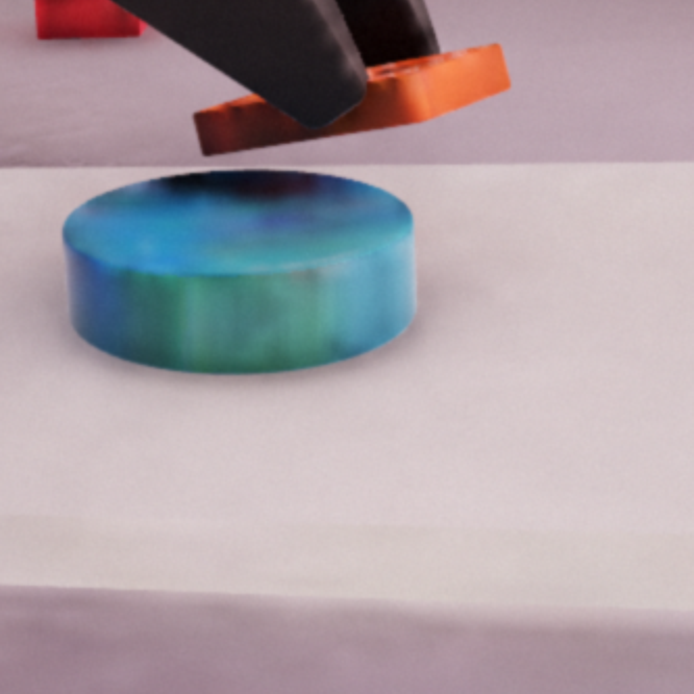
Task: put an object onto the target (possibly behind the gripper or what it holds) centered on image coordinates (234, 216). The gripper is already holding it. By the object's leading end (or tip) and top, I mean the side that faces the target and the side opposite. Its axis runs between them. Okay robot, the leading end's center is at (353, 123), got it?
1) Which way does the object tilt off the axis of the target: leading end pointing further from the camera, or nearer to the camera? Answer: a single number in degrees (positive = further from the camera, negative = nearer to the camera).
-9.5
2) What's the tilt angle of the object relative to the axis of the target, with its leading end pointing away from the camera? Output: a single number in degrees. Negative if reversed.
-9.5
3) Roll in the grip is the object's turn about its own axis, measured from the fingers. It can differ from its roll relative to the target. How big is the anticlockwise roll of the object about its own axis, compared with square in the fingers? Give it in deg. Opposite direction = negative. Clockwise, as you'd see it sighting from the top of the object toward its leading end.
-12.7
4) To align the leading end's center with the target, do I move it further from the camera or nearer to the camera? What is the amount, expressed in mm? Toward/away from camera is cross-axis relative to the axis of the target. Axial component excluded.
Nearer, 15 mm
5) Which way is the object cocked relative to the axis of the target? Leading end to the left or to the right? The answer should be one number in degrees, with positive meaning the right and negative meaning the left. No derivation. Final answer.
+11.6
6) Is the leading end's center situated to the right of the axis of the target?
Yes
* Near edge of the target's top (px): (230, 275)
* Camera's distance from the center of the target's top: 25.1 cm
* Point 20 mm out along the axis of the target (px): (228, 84)
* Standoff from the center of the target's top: 10 mm
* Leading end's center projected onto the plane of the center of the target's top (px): (355, 184)
